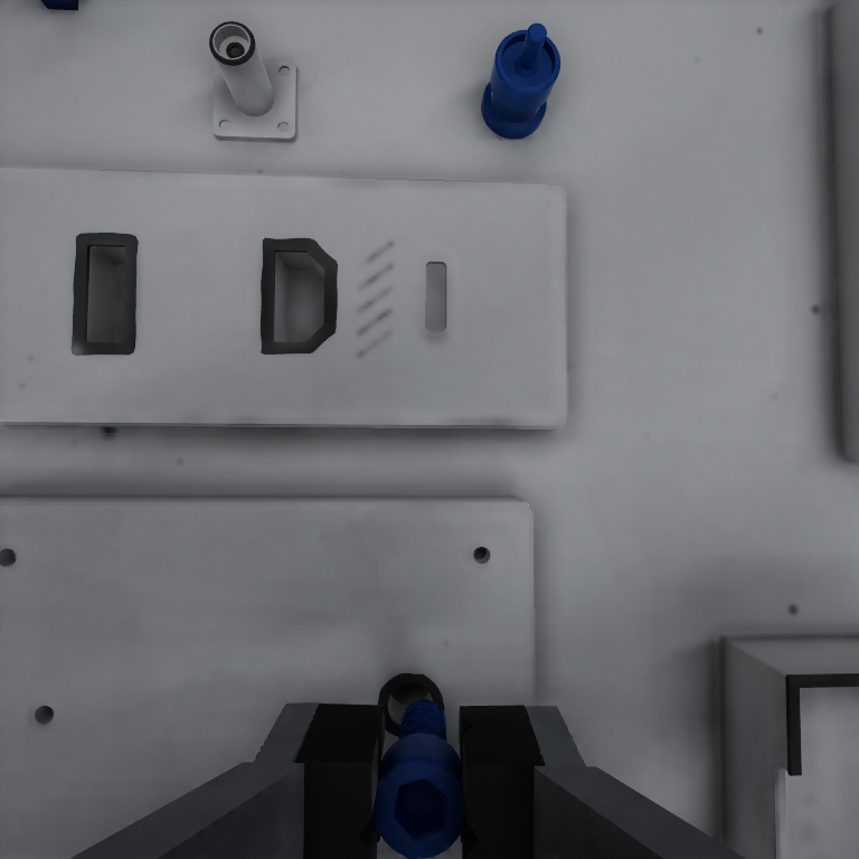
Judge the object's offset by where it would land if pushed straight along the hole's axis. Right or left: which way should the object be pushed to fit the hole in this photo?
It should be pushed to the left.
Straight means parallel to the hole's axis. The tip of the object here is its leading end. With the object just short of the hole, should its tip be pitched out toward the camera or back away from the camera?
Out toward the camera
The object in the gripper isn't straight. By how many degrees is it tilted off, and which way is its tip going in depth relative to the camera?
5.6°, tip away from the camera
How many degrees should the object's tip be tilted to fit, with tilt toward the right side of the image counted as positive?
-3.2°
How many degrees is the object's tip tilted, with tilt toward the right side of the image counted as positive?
3.2°
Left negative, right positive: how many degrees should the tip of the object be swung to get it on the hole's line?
-3.2°
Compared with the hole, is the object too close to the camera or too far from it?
Too far
